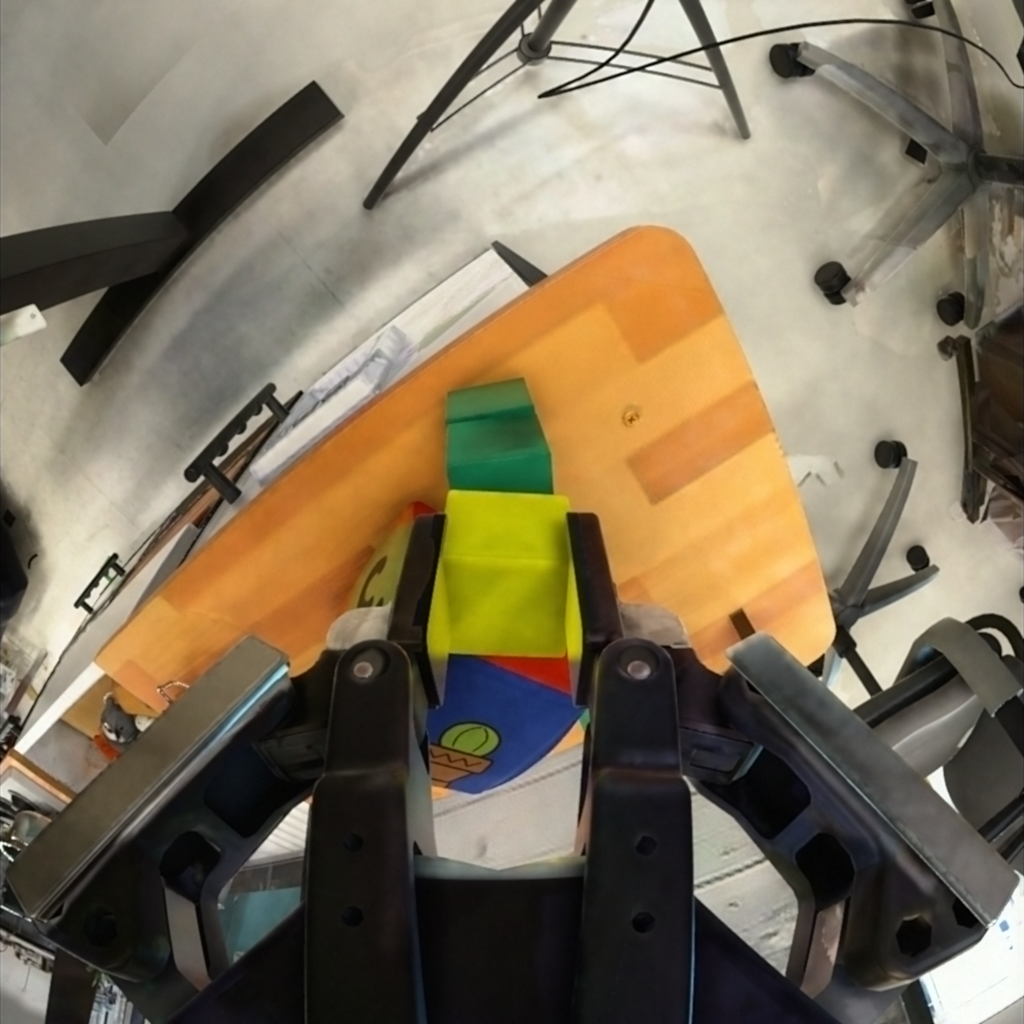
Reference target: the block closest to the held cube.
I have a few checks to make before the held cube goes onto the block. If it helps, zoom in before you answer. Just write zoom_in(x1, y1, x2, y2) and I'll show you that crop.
zoom_in(380, 400, 630, 650)
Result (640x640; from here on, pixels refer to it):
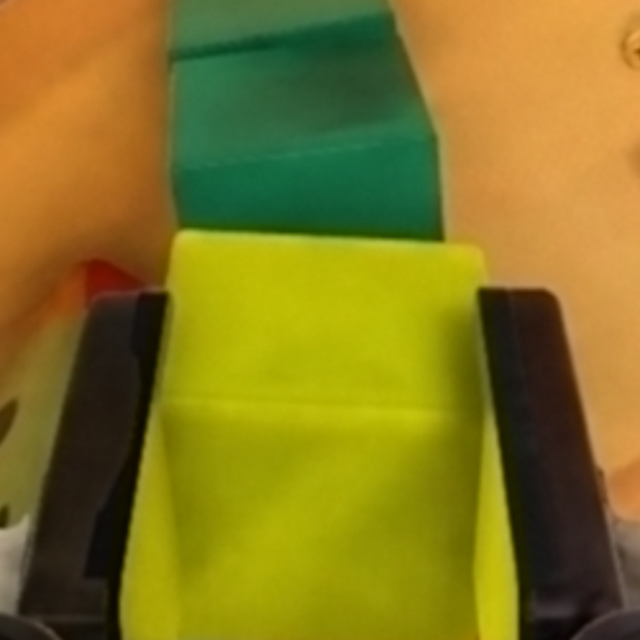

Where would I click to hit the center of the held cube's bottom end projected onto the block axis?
(331, 361)

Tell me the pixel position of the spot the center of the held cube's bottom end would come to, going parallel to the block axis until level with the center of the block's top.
(309, 264)

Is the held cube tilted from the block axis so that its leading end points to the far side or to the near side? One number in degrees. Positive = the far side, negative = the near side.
0

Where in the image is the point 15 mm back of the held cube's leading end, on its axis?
(321, 455)

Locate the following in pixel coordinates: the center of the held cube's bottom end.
(322, 358)

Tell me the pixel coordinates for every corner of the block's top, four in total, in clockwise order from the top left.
(165, 167), (440, 132), (453, 356), (205, 388)

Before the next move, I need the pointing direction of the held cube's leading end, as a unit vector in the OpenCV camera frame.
[0.00, -0.55, 0.84]

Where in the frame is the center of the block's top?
(317, 266)

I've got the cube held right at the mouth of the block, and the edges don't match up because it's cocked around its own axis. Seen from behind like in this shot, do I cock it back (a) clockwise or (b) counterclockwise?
b

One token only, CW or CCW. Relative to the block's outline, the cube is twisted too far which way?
CW

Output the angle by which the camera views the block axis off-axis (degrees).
32

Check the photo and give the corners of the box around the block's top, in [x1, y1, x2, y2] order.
[165, 132, 453, 388]

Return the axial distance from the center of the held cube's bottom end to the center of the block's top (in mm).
18.2

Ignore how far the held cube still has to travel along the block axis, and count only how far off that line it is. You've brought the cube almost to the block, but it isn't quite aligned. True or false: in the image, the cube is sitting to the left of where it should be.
True

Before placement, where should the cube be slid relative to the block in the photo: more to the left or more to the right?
It should be slid more to the right.

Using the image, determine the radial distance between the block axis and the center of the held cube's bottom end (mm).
0.9
